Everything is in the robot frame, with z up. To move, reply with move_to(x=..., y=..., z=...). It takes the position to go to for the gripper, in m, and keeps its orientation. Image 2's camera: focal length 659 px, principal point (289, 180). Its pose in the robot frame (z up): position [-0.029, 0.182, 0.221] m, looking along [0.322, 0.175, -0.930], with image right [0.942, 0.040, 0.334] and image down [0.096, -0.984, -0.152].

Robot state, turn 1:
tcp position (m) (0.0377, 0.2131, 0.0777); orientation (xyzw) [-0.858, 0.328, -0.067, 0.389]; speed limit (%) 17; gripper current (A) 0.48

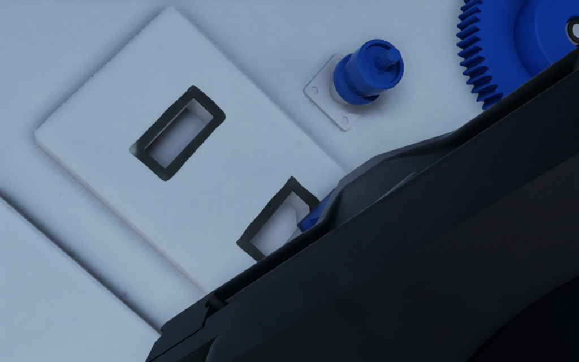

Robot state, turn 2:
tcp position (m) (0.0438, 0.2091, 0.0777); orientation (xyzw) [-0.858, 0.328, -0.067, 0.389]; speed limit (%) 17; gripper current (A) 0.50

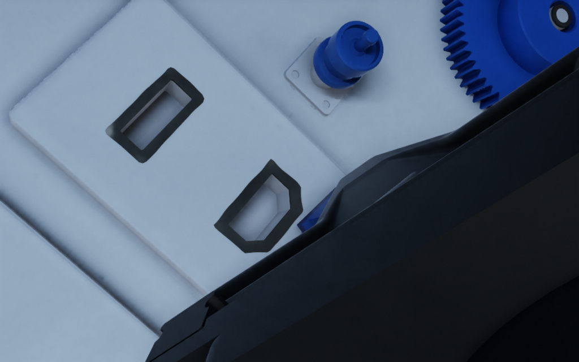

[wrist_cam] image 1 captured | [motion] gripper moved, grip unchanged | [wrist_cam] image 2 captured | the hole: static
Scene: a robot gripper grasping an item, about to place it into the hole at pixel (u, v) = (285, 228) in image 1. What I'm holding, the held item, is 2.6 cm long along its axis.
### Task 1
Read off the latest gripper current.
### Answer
0.50 A
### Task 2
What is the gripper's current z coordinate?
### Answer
0.0777
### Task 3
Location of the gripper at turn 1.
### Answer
(0.0377, 0.2131, 0.0777)
